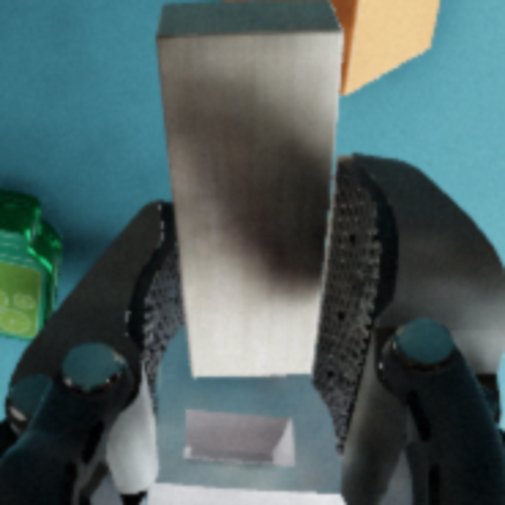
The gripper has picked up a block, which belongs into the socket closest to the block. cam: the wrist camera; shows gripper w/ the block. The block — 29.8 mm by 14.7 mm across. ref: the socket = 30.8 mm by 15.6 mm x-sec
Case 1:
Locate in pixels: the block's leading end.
(250,353)
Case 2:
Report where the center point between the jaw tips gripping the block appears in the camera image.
(251,213)
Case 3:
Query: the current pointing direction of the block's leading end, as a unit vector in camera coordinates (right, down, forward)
[0.05, 0.75, 0.66]
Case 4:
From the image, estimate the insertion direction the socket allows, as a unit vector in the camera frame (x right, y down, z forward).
[-0.16, 0.71, 0.68]
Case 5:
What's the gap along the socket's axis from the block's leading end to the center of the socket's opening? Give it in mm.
26 mm
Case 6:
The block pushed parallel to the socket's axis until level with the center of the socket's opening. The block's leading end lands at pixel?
(232,403)
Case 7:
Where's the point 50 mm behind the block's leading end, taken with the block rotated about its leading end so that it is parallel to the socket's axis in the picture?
(300,211)
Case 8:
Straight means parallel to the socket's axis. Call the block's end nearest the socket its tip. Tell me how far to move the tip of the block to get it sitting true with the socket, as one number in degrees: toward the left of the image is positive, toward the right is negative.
12°
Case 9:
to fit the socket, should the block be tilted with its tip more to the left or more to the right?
left
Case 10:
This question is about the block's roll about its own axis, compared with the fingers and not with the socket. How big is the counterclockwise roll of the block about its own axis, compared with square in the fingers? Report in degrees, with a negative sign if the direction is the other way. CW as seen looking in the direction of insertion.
2
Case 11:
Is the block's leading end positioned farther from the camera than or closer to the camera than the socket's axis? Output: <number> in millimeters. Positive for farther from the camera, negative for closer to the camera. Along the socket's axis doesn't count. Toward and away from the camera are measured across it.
10
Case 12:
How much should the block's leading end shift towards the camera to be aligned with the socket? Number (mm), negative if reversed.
10
